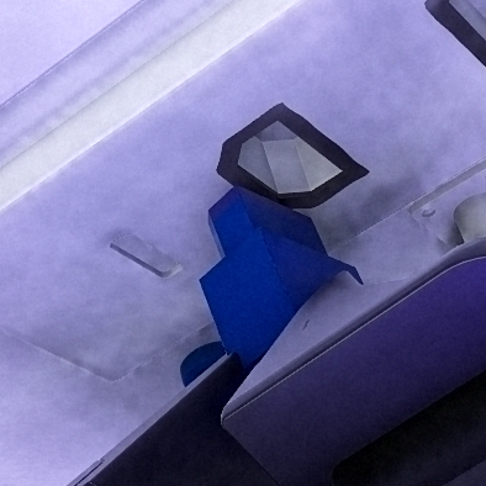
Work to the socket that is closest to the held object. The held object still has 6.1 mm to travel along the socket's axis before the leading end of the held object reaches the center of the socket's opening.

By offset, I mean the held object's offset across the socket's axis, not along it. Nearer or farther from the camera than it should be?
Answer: farther
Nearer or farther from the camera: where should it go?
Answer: nearer
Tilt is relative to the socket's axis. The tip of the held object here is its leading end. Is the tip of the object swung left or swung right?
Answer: It's swung left.
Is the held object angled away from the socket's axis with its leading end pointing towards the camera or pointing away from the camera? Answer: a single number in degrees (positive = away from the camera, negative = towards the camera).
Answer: +1
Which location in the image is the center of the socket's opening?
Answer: (287, 165)
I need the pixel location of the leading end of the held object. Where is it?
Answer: (255, 218)
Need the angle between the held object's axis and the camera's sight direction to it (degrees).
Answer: 53 degrees
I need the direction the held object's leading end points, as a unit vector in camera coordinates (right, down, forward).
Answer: [-0.26, -0.71, 0.66]
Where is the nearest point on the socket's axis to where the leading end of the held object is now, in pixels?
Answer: (297, 197)
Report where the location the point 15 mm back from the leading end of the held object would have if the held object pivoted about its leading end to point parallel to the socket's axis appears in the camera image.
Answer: (280, 302)
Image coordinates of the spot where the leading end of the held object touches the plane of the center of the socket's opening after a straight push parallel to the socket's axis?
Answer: (246, 186)
